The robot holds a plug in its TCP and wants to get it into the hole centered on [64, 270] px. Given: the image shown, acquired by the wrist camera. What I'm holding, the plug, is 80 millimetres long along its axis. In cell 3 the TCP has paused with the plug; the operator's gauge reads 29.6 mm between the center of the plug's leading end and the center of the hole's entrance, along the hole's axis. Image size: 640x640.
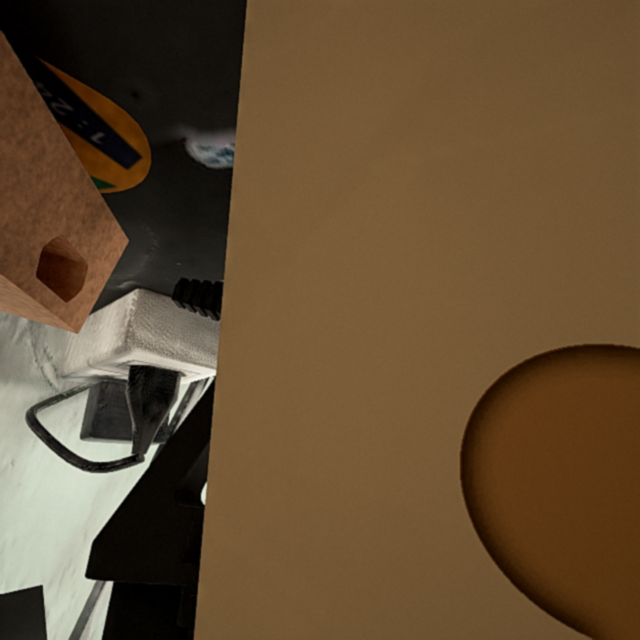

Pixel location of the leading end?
(180, 292)
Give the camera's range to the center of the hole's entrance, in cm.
15.3 cm
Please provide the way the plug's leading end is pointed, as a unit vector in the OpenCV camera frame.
[-0.96, -0.22, 0.18]
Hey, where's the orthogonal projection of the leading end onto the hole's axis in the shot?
(154, 297)
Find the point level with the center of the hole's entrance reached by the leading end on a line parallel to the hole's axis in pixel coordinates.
(102, 269)
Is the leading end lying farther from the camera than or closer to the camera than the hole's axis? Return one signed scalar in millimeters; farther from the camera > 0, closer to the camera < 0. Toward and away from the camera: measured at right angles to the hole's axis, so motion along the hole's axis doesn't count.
+20.7
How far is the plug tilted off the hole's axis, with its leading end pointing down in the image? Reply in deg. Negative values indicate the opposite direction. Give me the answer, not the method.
+3
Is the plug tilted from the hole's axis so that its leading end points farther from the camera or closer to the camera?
Farther
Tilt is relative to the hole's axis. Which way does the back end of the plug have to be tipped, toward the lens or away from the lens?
Away from the lens
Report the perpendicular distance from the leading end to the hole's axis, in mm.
21.0 mm
